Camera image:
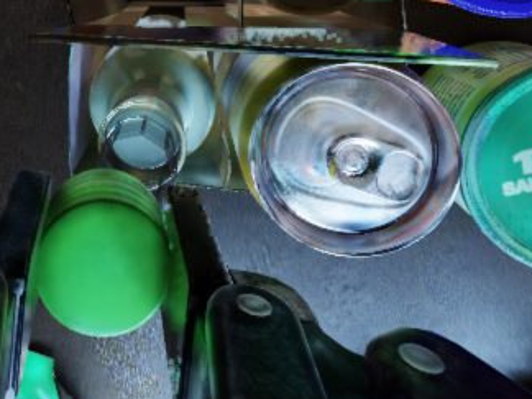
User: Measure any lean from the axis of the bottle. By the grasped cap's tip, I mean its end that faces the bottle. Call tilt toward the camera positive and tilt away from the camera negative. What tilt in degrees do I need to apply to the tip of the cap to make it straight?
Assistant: +6°
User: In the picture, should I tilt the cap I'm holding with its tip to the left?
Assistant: No
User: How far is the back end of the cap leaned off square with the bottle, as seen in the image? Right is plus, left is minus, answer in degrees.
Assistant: 7°
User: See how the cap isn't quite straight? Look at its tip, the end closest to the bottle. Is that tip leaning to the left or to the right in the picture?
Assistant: Left
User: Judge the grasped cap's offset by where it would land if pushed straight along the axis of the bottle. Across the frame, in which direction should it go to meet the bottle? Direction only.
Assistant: right
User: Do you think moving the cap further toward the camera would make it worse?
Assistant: No
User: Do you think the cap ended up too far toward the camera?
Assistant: No
